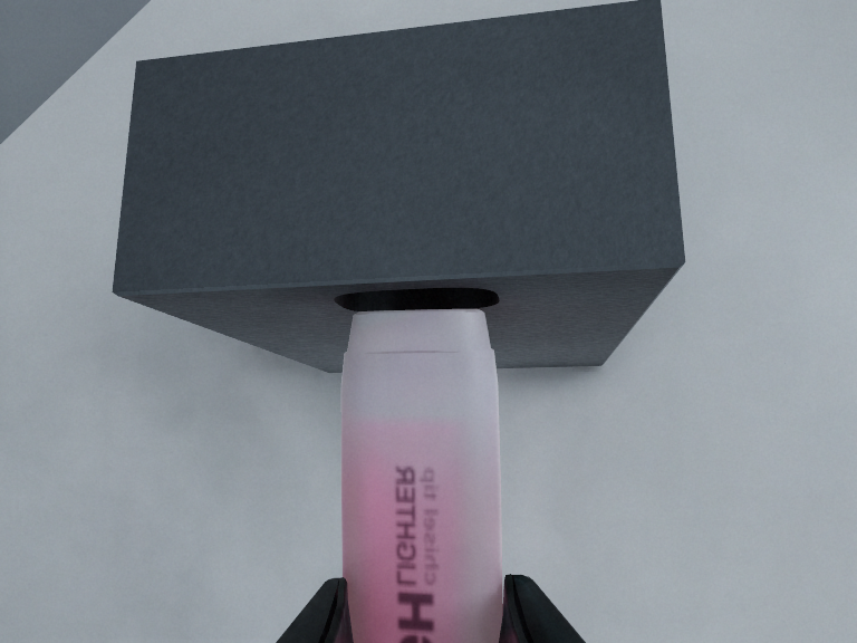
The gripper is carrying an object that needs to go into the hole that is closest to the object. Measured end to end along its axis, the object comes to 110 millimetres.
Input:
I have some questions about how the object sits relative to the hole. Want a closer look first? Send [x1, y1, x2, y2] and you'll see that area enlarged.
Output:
[170, 143, 670, 643]
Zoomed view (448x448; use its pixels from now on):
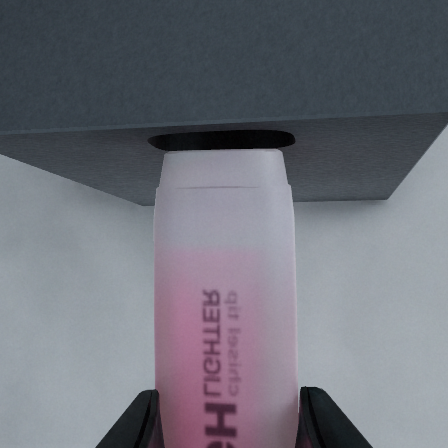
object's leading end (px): [223, 150]
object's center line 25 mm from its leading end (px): [225, 294]
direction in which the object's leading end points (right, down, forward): [-0.02, -1.00, 0.01]
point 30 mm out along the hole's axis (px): [221, 313]
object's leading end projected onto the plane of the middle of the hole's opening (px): [223, 136]
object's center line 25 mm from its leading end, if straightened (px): [223, 298]
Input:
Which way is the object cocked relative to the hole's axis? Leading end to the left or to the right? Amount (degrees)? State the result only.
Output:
1 deg left
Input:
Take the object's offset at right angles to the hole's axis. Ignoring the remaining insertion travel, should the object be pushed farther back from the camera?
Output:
Yes.
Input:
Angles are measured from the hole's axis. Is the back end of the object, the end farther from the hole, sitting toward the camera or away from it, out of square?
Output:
Away from it
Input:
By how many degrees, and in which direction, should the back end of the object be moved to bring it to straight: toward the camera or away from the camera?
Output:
11°, toward the camera
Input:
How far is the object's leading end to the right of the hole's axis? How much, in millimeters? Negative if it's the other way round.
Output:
0.3
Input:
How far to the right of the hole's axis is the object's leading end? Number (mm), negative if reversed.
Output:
0.3
